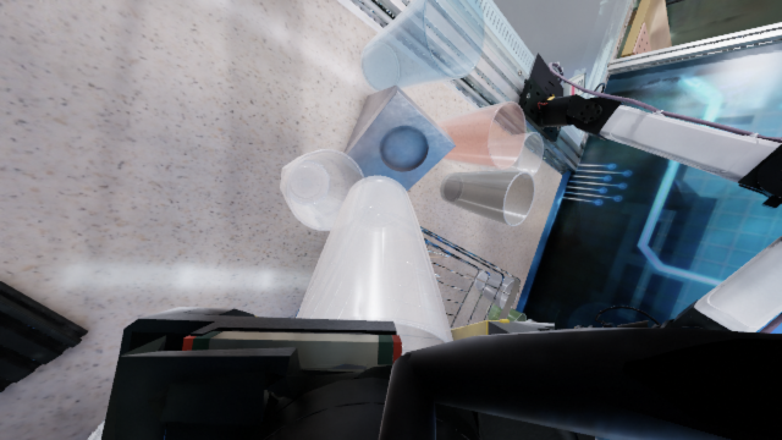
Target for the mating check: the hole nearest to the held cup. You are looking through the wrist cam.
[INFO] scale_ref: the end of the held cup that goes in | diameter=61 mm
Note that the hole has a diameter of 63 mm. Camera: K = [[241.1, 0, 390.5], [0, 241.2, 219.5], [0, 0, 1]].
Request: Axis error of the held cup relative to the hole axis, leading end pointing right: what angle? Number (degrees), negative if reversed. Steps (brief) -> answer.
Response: Leading end at (378, 202)
50 mm back along its center line: (376, 238)
If it were straight, that would be at (376, 241)
The difference has a component of 0.3 px right
At about 1.27 px/mm, that's 0.3 / 1.27 = 0.2 mm
Its back end leans asin(0.2 / 50) = 0° that way
Final answer: 0
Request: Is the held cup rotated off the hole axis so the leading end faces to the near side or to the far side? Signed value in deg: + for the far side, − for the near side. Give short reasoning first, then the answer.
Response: Leading end at (378, 202)
50 mm back along its center line: (376, 238)
If it were straight, that would be at (376, 241)
The difference has a component of 2.4 px to the near side
At about 0.88 px/mm, that's 2.4 / 0.88 = 2.7 mm
Its back end leans asin(2.7 / 50) = 3° that way, so its leading end points to the far side
Final answer: +3
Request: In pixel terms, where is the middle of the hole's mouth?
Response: (403, 150)
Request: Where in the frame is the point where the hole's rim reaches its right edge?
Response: (428, 149)
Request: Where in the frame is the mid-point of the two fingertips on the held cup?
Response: (372, 338)
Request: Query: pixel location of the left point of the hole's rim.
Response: (379, 151)
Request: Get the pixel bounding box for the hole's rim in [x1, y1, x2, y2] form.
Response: [379, 125, 428, 171]
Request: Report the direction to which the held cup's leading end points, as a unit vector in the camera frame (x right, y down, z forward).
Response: [-0.02, -0.62, 0.78]
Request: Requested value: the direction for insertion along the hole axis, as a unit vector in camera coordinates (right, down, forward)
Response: [-0.02, -0.67, 0.75]
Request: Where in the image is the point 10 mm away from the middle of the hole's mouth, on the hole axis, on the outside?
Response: (404, 153)
